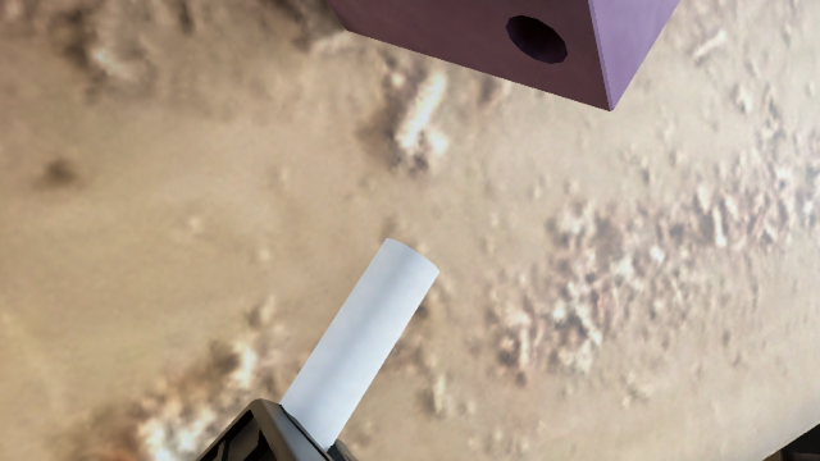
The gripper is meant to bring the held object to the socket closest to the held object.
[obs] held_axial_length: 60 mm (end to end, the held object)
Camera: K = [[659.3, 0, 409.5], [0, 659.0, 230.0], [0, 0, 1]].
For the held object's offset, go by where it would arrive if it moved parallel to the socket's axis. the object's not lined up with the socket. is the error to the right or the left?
to the right
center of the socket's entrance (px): (536, 40)
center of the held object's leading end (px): (412, 256)
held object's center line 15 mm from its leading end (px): (346, 360)
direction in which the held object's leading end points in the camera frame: [0.53, -0.82, 0.22]
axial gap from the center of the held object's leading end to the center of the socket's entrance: 33.9 mm
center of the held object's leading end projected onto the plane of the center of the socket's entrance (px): (548, 45)
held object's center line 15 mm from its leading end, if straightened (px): (345, 360)
